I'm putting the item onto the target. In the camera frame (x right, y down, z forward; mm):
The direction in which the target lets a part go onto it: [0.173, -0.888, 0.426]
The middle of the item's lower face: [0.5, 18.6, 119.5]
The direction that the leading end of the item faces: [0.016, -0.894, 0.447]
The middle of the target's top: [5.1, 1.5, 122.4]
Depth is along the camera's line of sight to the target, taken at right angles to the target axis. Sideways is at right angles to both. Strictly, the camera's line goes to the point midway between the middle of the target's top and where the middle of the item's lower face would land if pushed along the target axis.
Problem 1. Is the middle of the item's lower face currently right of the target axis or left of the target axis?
left
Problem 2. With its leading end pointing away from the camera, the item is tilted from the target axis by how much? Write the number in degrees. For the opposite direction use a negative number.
1.3
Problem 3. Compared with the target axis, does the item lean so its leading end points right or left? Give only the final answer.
left
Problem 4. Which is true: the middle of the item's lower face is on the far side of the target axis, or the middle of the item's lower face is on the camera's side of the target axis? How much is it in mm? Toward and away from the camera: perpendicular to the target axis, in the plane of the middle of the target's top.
4.8 mm to the far side
